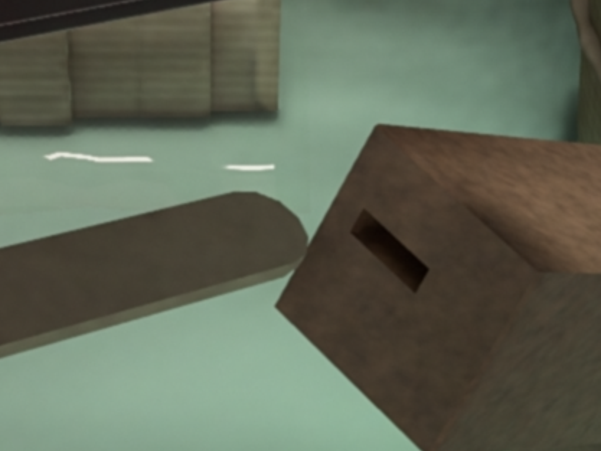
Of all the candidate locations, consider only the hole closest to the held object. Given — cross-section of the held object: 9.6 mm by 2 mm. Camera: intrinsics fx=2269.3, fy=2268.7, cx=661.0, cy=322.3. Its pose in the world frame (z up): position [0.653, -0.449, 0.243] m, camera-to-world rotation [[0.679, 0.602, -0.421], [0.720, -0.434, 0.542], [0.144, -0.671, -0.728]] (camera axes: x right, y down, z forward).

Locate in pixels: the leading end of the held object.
[294, 224]
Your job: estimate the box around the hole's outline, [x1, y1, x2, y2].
[349, 207, 429, 293]
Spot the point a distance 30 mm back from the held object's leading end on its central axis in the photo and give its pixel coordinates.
[48, 289]
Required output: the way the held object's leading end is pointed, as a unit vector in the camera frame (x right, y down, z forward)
[0.59, -0.22, 0.77]
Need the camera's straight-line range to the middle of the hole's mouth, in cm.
23.4 cm
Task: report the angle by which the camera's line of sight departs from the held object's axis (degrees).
47°
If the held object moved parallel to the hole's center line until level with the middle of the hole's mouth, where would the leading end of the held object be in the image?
[384, 228]
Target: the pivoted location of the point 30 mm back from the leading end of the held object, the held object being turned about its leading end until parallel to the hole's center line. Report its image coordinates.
[61, 216]
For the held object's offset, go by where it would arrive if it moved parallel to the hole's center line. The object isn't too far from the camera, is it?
Yes, it is.
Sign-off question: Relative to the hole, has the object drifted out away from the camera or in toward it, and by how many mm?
Out away from the camera, 1 mm
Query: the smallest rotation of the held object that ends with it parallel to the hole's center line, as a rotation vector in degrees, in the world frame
[-13, -2, -3]
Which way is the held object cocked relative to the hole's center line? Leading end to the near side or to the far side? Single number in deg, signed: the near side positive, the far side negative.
5
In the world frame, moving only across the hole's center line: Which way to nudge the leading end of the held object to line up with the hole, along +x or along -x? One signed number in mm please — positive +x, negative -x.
2
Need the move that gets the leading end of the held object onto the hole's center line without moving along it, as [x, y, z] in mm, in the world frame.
[1.9, -0.8, -1.3]
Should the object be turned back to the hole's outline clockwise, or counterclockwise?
counterclockwise
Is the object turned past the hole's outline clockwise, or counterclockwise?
clockwise
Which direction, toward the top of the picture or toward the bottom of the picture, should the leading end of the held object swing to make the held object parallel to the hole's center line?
Down
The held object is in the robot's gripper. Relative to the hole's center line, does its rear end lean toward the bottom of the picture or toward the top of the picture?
Down
